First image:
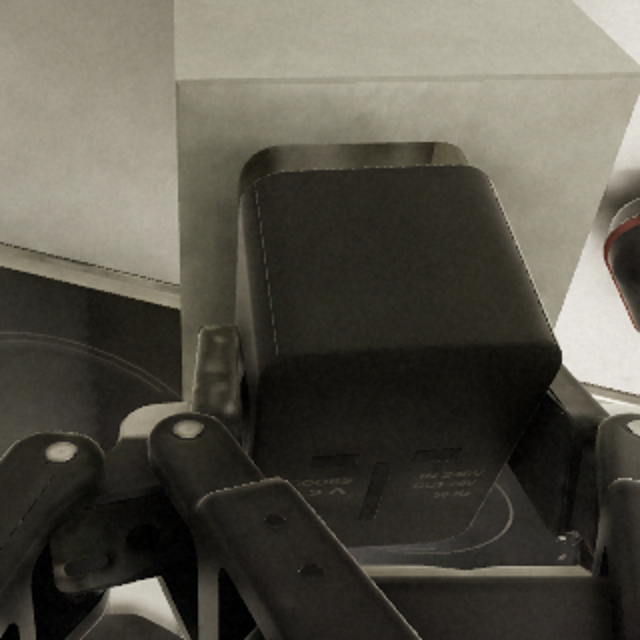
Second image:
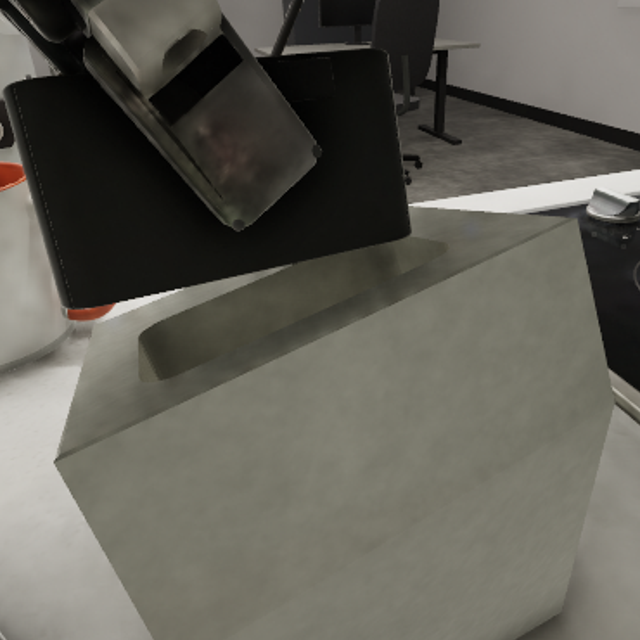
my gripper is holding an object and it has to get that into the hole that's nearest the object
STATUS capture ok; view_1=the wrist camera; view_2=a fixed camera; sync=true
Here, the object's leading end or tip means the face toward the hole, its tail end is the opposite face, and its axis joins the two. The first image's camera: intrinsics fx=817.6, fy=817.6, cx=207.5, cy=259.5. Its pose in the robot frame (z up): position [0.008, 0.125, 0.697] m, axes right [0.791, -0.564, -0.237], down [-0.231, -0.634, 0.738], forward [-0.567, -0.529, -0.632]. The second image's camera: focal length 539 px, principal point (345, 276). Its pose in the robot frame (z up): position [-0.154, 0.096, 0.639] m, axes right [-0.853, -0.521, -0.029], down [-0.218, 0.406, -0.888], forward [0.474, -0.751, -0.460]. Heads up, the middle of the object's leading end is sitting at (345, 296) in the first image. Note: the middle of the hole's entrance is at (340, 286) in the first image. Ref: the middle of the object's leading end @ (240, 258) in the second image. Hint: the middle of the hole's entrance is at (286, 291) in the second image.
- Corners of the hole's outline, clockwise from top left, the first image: (239, 145), (478, 140), (418, 395), (232, 400)
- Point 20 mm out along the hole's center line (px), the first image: (355, 346)
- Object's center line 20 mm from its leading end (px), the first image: (362, 374)
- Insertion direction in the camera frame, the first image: [-0.04, -0.62, 0.78]
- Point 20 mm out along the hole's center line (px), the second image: (258, 217)
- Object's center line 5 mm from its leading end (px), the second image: (236, 238)
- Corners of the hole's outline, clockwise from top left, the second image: (137, 330), (376, 229), (464, 246), (138, 392)
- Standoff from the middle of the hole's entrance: 12.6 mm
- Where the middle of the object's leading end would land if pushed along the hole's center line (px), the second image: (259, 305)
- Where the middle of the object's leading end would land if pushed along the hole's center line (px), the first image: (336, 259)
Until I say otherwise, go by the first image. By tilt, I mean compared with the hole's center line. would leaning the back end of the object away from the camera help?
no
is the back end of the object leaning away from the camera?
yes
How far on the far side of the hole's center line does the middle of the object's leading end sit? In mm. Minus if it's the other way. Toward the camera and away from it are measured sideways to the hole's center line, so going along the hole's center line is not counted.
-8.2
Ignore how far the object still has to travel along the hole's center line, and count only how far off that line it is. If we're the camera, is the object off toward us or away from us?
toward us
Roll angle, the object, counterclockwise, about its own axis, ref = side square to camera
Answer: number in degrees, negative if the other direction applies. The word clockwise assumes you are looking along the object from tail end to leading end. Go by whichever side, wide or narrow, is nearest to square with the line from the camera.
-14
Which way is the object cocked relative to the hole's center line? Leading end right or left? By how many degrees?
2° right
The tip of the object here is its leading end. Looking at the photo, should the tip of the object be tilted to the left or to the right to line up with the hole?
To the left.
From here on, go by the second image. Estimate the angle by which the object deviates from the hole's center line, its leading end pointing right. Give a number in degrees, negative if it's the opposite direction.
-10
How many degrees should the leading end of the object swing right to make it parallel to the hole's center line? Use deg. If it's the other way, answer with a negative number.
+10
